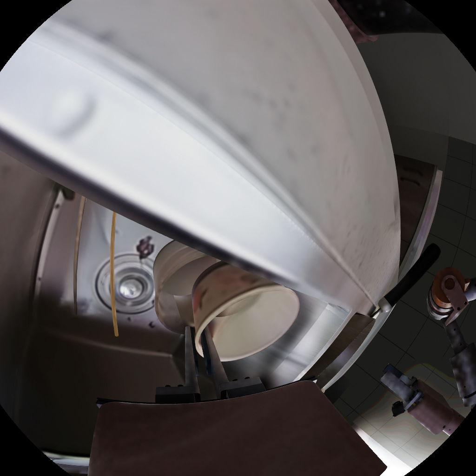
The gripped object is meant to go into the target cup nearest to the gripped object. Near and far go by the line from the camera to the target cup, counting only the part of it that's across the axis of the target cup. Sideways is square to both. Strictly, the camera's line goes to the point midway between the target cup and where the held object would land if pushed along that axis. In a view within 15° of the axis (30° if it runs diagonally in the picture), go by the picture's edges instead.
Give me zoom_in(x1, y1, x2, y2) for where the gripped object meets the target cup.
zoom_in(110, 150, 300, 340)
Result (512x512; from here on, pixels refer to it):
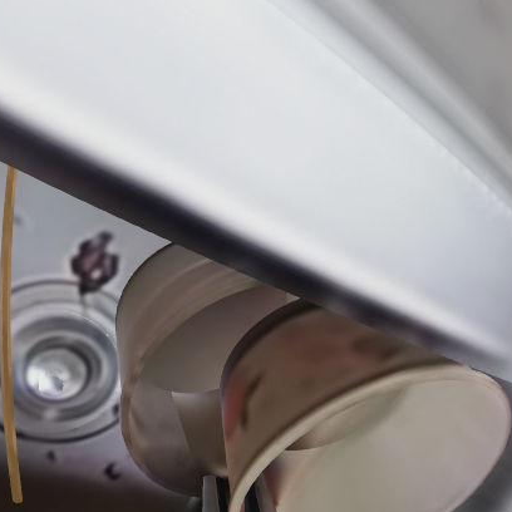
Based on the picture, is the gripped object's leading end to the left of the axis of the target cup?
no
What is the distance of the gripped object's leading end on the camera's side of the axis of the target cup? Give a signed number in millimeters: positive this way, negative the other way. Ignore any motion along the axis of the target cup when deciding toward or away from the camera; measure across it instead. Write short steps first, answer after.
Leading end at (320, 375), target cup at (259, 402)
Gap along the axis ≈ 12.6 mm
Pushed straight in, it lands at (306, 360)
Its miss has a component of 5.2 px nearer to the camera
Scale that way ≈ 1.5 px/mm
Offset = 5.2 / 1.5 = 3.5 mm
Final answer: 3.5
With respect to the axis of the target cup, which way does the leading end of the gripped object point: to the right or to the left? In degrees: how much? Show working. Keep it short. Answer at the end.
Leading end at (320, 375)
50 mm back along its center line: (365, 458)
If it were straight, that would be at (383, 446)
The difference has a component of 21.7 px to the left
At about 2.59 px/mm, that's 21.7 / 2.59 = 8.4 mm
Its tail end leans asin(8.4 / 50) = 10° that way, so its leading end points to the right
Final answer: right, 10°
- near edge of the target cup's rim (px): (189, 316)
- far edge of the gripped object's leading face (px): (354, 425)
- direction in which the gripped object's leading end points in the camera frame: [-0.38, -0.46, 0.80]
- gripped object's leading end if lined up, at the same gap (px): (271, 418)
